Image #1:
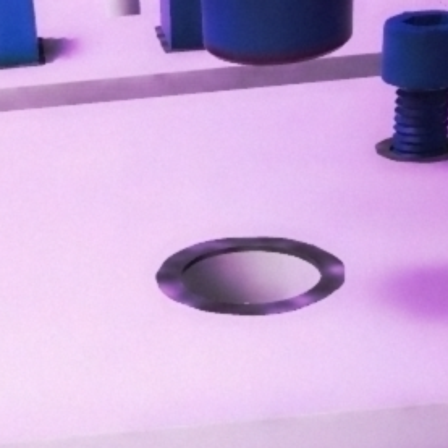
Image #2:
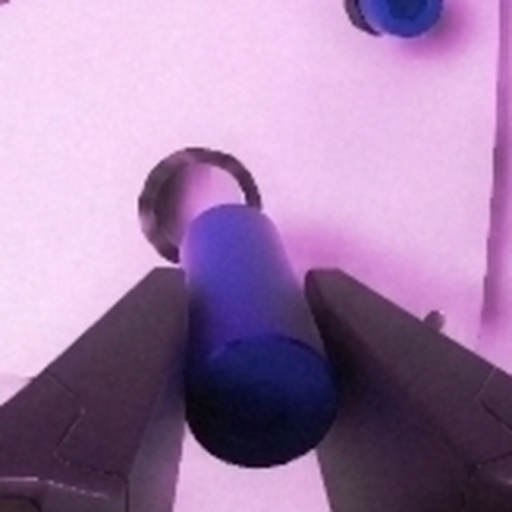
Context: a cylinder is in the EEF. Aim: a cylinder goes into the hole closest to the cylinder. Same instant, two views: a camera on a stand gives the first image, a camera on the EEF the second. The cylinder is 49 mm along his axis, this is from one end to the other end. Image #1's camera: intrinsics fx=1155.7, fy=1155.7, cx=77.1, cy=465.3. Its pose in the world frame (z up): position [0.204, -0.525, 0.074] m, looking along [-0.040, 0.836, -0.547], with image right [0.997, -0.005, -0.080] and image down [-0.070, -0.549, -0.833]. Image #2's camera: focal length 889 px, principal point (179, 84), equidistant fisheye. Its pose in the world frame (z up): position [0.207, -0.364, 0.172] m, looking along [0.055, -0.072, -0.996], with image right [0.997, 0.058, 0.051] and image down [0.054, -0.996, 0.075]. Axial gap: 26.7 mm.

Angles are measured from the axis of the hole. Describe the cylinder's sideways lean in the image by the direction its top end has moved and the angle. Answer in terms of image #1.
Left, 1.8°
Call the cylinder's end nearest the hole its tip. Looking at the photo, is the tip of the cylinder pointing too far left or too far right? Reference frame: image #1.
It's pointing too far right.
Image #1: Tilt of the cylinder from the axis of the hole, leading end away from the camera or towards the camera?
away
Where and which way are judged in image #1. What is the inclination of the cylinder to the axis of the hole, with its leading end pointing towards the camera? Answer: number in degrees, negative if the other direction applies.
-3.9
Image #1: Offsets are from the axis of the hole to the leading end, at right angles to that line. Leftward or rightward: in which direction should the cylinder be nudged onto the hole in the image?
Leftward
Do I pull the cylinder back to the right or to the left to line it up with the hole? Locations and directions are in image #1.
left
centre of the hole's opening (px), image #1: (250, 273)
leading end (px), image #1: (277, 41)
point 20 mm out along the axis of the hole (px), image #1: (250, 105)
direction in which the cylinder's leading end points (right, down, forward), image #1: [0.12, 0.79, 0.60]
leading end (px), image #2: (231, 251)
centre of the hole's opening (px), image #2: (200, 209)
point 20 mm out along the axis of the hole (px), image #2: (210, 236)
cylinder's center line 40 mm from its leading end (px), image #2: (255, 367)
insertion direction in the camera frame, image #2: [-0.05, -0.07, 1.00]
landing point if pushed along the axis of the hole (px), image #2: (215, 213)
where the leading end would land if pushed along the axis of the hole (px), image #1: (274, 273)
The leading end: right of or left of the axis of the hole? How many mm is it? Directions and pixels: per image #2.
right, 3 mm
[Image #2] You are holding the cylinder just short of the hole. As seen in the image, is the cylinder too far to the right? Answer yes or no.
Yes
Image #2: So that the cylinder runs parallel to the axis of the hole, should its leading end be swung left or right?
left
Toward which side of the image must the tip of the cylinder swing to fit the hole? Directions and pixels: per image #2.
Left
